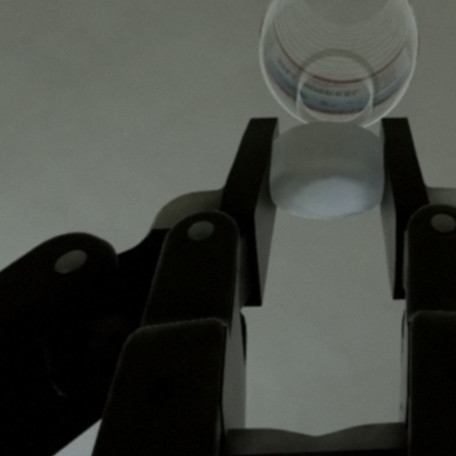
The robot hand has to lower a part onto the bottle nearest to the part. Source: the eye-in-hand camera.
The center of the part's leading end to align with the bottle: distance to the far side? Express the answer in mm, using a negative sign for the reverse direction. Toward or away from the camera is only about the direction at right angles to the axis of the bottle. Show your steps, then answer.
Leading end at (328, 152), bottle at (334, 105)
Gap along the axis ≈ 25.0 mm
Pushed straight on, it lands at (332, 106)
Its miss has a component of 0.6 px to the far side
Scale that way ≈ 3.09 px/mm
Offset = 0.6 / 3.09 = 0.2 mm
So: -0.2

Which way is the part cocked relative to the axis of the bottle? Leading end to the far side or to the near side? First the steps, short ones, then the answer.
If it were straight, the part would be seen about 31° from end-on
It's seen about 60° from end-on
Its back end leans 60 - 31 = 29° to the far side, so its leading end points to the near side
So: Near side
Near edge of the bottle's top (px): (337, 70)
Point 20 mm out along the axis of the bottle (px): (332, 140)
